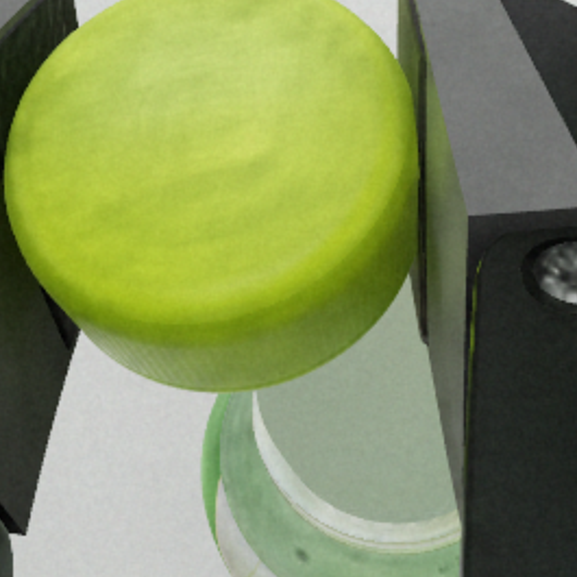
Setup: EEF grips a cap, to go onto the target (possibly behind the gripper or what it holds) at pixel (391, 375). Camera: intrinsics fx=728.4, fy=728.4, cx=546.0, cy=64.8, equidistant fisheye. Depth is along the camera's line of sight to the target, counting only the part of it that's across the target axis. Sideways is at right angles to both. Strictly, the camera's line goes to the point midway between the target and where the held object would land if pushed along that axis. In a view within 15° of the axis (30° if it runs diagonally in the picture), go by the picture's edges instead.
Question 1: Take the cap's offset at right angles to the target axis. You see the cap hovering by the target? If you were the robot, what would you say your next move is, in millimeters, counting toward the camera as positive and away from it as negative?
+10.6 mm
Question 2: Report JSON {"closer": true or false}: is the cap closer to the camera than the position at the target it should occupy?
{"closer": false}
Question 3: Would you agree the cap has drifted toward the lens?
No
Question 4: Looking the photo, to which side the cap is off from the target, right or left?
Left
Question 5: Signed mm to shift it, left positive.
-10.1 mm
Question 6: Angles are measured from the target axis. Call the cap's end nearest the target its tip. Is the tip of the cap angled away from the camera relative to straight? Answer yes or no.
yes
